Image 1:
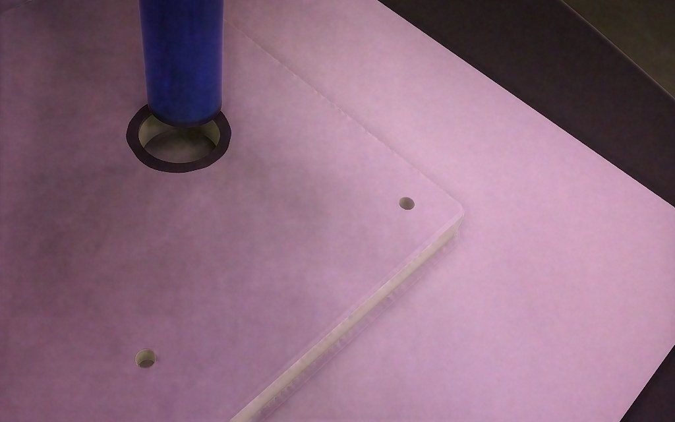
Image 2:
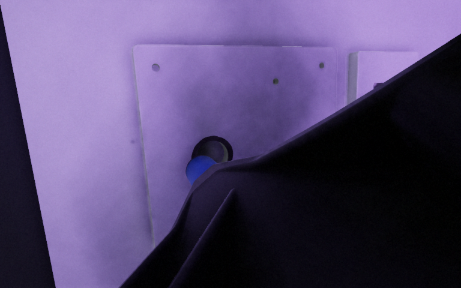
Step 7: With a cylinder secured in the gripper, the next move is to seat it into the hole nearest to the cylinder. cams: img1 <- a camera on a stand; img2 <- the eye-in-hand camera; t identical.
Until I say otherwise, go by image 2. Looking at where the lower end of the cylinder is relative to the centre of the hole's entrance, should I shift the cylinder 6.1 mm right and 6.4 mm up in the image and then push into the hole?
Yes. It's already straight, so go ahead.
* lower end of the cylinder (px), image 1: x=185, y=102
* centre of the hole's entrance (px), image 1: x=179, y=132
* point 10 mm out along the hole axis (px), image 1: x=178, y=98
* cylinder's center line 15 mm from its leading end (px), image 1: x=183, y=50
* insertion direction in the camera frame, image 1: [-0.14, 0.60, 0.79]
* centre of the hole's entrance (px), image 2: x=212, y=157
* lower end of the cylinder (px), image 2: x=201, y=170
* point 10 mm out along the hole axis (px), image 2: x=218, y=161
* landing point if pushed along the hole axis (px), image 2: x=201, y=170
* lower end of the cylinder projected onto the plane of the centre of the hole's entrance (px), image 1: x=185, y=103

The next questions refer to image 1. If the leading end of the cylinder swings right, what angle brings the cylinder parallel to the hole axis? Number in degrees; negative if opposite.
0
